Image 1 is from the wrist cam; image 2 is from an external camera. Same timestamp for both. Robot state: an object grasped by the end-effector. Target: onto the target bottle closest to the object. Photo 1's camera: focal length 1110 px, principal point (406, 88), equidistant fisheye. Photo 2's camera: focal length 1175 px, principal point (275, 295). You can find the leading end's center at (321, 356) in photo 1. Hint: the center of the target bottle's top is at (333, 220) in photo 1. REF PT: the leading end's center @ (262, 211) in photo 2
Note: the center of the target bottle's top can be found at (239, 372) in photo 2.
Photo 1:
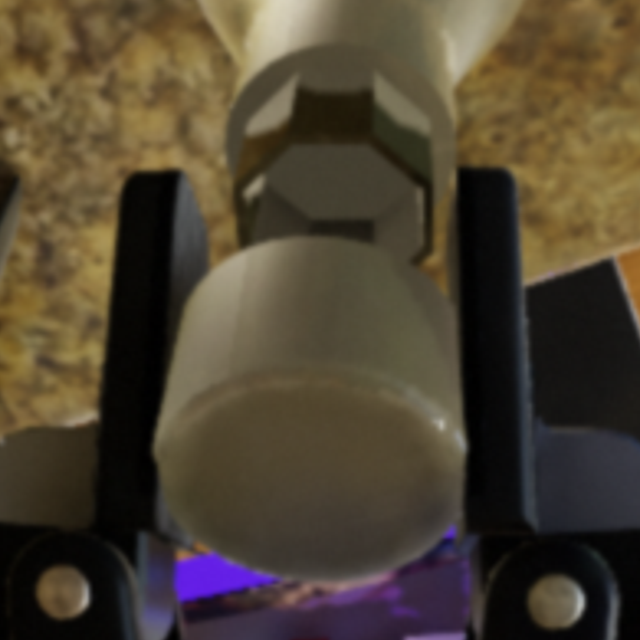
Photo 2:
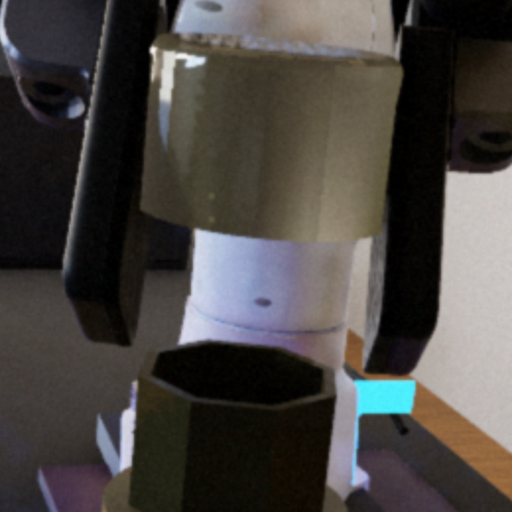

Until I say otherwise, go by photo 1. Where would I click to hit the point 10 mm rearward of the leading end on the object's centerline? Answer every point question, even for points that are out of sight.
(315, 419)
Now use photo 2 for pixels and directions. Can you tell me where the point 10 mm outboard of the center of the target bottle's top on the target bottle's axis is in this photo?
(247, 293)
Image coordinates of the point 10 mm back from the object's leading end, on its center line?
(270, 129)
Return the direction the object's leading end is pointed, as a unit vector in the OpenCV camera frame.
[-0.10, 0.96, 0.26]
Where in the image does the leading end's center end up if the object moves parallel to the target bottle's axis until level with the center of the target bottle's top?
(247, 359)
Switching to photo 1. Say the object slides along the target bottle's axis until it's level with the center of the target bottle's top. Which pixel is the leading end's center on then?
(329, 256)
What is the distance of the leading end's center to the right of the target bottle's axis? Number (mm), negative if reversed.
0
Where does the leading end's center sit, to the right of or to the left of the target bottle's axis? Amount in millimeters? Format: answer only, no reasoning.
0 mm
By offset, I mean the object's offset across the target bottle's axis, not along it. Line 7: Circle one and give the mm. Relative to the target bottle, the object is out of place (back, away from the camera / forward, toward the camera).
Back, away from the camera, 5 mm
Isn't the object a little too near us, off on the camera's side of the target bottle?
No
